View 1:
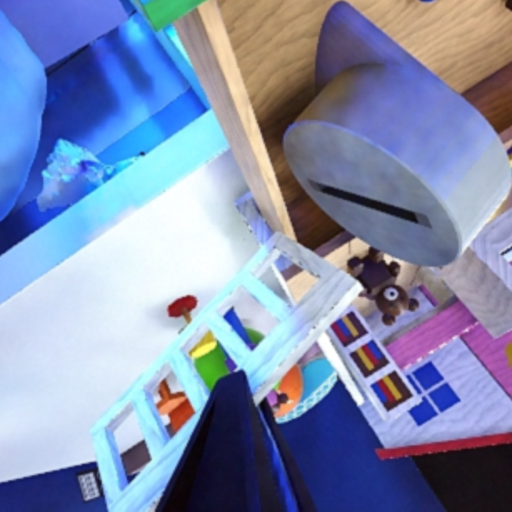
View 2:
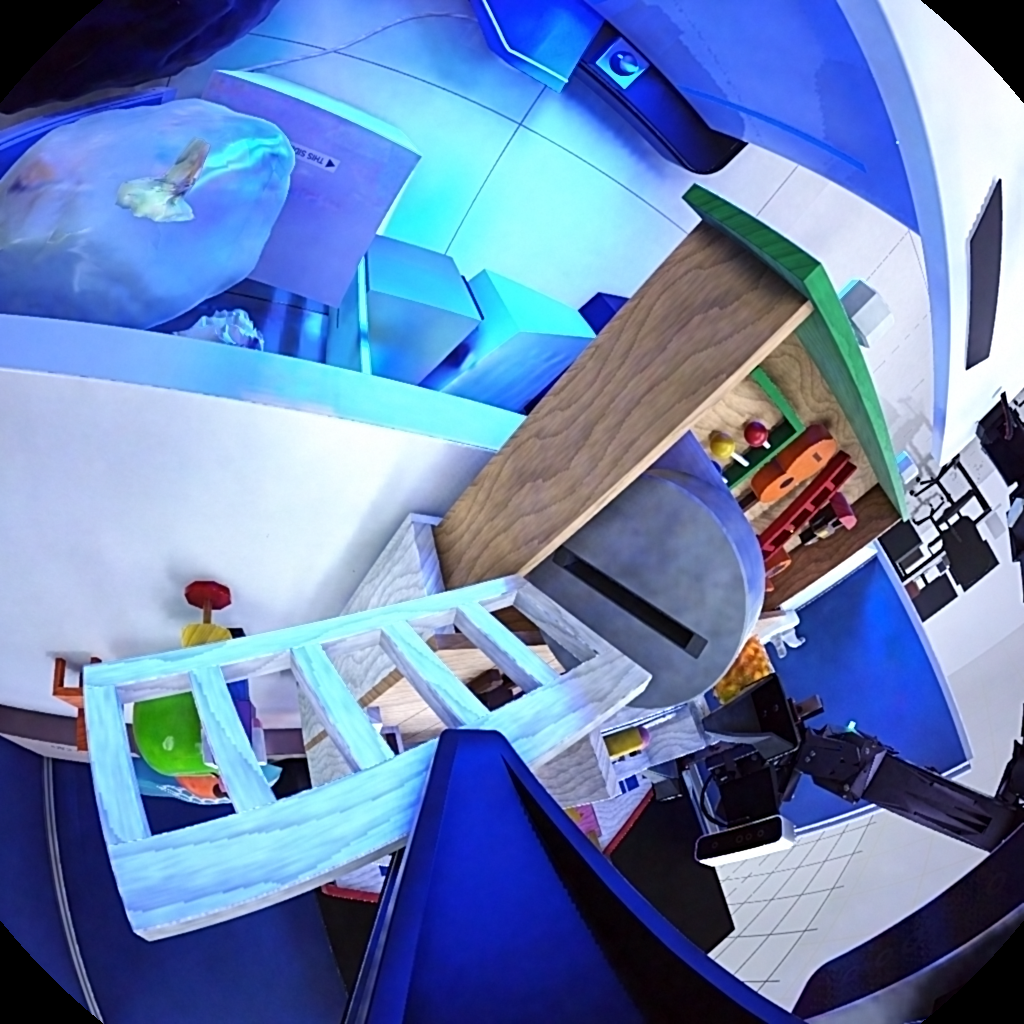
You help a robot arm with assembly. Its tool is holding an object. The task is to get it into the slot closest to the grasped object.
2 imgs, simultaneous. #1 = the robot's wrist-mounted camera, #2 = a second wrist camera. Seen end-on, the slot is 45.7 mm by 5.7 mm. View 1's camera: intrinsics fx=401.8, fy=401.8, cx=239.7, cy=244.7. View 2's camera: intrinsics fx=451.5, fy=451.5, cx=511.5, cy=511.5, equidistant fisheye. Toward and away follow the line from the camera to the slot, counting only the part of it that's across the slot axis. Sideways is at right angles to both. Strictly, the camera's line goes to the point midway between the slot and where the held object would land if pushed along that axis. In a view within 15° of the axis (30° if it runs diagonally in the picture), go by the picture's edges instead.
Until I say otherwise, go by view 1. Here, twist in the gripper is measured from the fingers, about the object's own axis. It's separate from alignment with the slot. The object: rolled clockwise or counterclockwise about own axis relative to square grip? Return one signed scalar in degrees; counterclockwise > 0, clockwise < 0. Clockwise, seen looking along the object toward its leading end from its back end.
+2
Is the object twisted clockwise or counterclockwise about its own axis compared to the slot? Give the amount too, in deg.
1 deg counterclockwise
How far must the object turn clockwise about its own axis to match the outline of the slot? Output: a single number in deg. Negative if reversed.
+1
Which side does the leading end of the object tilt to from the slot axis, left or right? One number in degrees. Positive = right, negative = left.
+3
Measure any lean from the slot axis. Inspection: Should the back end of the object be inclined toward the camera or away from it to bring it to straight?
The back end should be inclined 3° toward the camera.
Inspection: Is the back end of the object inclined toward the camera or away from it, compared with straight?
The back end is inclined 3° away from the camera.
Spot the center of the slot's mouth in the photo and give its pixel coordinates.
(361, 200)
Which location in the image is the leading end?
(315, 255)
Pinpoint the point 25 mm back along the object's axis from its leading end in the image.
(266, 308)
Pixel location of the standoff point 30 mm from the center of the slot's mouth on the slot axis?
(308, 263)
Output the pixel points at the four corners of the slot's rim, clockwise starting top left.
(314, 182), (414, 212), (419, 223), (321, 191)
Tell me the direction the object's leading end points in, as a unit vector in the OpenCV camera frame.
[0.69, -0.72, 0.07]
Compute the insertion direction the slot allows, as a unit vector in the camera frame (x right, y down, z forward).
[0.65, -0.75, 0.13]
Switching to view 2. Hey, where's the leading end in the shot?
(576, 628)
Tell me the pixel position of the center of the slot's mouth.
(625, 598)
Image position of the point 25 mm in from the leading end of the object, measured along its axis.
(504, 660)
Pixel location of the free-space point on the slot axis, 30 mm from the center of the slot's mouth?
(567, 632)
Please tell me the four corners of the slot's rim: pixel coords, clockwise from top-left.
(569, 551), (694, 633), (684, 649), (563, 567)
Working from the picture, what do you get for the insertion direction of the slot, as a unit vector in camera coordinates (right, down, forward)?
[0.65, -0.12, 0.75]
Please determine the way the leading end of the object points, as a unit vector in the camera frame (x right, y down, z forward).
[0.70, -0.08, 0.71]
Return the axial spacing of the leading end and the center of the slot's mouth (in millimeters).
26
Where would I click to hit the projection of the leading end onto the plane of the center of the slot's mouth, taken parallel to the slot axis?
(625, 599)
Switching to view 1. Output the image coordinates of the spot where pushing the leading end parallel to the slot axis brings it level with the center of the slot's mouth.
(361, 201)
